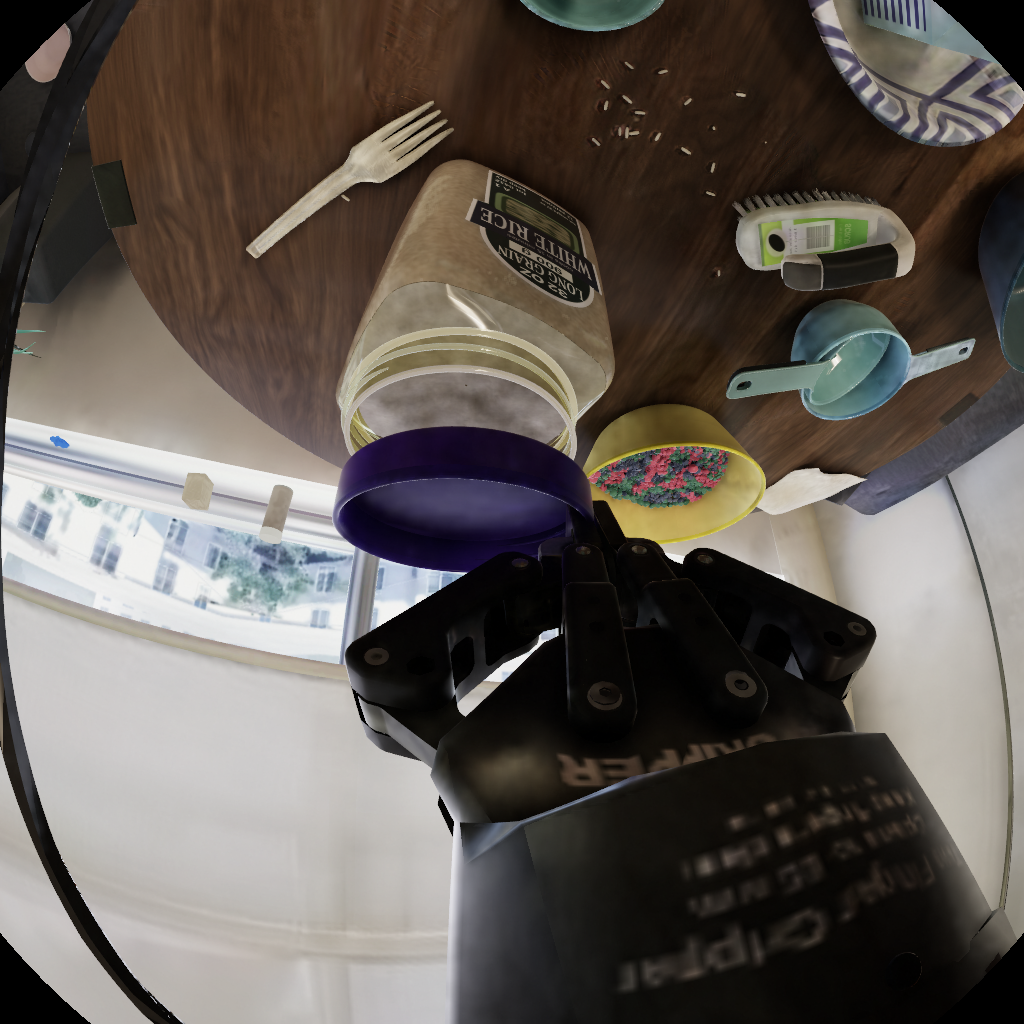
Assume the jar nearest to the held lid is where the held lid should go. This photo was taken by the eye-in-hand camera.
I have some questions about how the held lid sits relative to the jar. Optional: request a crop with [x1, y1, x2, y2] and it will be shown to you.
[150, 250, 590, 690]
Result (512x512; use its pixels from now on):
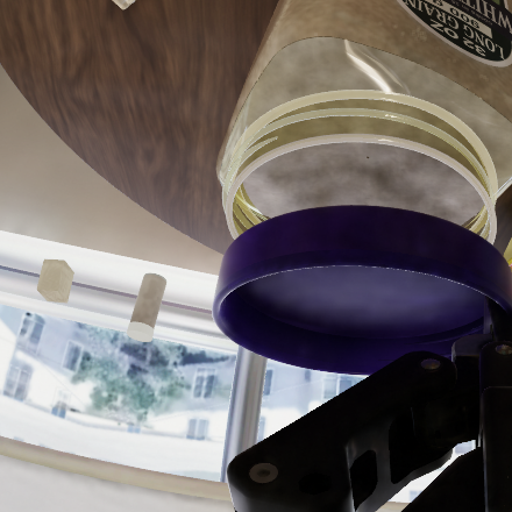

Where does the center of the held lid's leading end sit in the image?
(367,284)

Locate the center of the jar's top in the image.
(359,234)

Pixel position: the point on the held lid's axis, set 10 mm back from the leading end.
(366,313)

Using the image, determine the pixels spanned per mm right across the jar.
3.1

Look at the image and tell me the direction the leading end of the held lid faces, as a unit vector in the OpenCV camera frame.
[0.00, -0.92, 0.40]

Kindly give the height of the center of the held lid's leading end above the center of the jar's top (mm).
14

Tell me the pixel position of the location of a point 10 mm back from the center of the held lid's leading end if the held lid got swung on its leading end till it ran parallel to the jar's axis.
(365,312)

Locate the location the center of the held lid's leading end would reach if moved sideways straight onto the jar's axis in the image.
(355,271)

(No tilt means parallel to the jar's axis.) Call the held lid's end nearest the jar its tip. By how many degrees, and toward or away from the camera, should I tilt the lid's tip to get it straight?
4 degrees, away from the camera.

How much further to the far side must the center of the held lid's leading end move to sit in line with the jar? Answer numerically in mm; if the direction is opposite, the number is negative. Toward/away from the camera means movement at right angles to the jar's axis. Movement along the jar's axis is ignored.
-8

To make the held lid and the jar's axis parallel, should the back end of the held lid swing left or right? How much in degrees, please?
2° left

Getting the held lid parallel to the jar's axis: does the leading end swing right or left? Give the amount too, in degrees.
2° right
